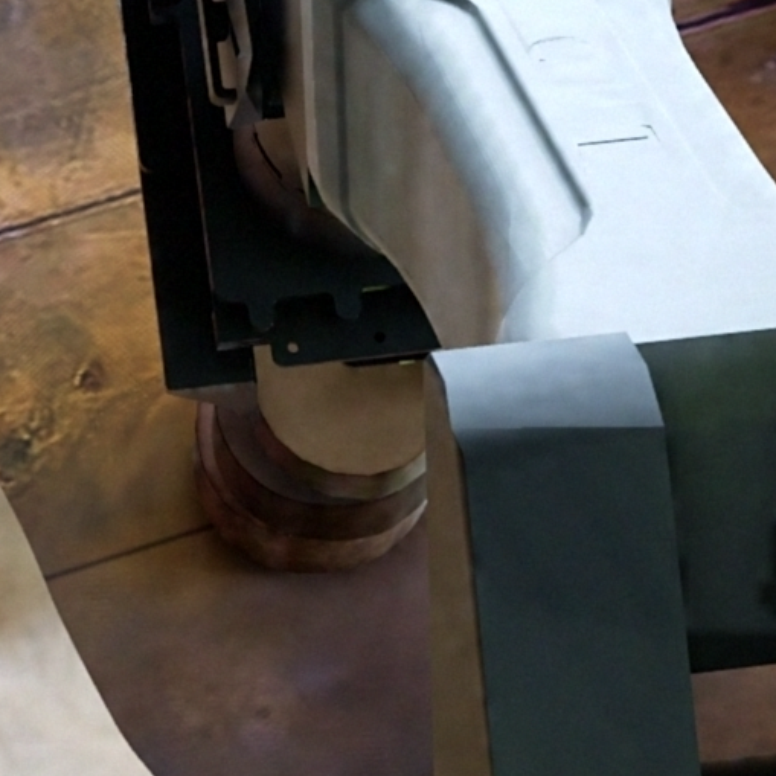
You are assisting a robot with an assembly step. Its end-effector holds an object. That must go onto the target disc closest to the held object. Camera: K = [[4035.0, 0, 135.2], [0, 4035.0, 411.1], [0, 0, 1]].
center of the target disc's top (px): [330, 393]
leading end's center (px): [348, 397]
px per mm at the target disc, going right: 3.9
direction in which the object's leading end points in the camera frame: [0.00, 0.37, 0.93]
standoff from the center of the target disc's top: 0.71 cm
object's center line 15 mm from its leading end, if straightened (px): [352, 365]
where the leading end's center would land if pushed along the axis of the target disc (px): [347, 412]
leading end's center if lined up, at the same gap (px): [331, 379]
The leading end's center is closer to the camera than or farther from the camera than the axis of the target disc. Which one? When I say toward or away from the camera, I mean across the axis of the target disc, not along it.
closer
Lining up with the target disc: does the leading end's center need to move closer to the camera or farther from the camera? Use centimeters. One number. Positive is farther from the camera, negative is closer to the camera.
0.50
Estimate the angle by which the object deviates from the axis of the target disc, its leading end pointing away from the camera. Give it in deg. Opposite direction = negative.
10
